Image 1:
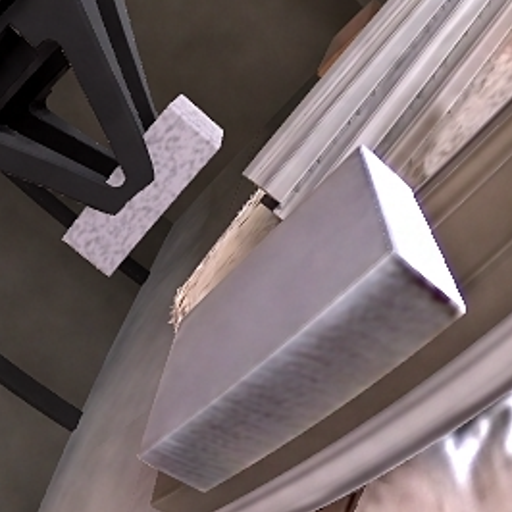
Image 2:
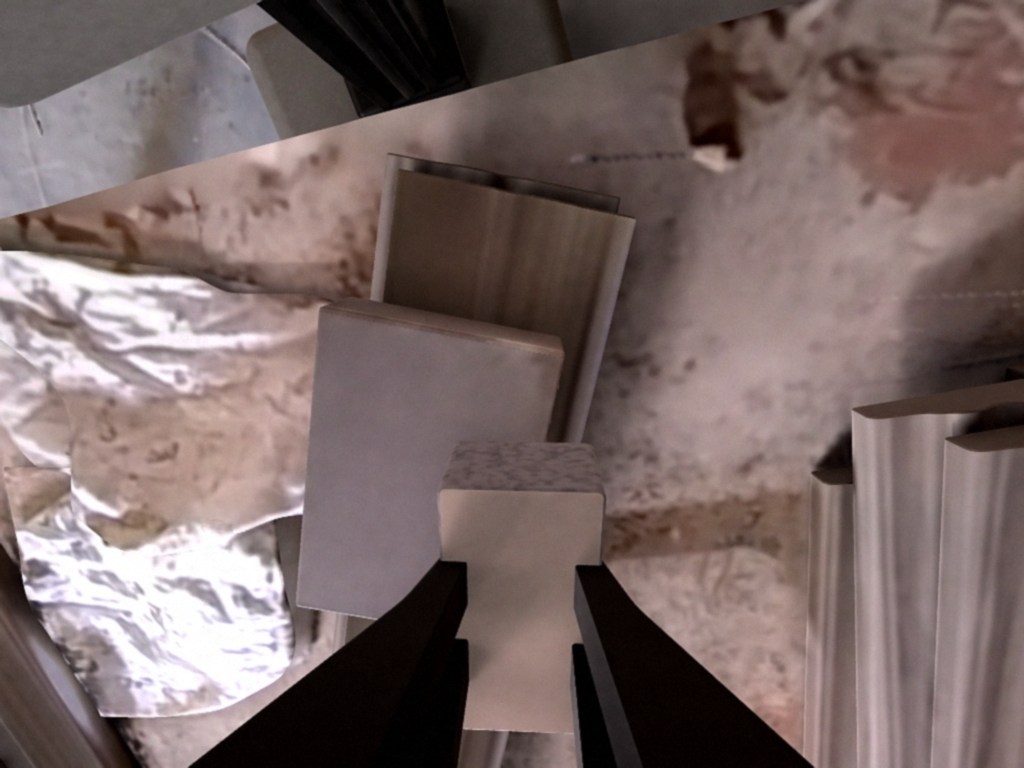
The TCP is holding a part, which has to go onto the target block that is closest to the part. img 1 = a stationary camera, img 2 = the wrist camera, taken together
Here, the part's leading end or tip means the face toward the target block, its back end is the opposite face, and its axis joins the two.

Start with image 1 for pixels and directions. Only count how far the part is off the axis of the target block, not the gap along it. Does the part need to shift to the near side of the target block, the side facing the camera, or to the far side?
near
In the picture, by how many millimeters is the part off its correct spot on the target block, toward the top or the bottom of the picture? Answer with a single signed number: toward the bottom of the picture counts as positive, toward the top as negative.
-8.4 mm
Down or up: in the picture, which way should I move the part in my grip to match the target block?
down
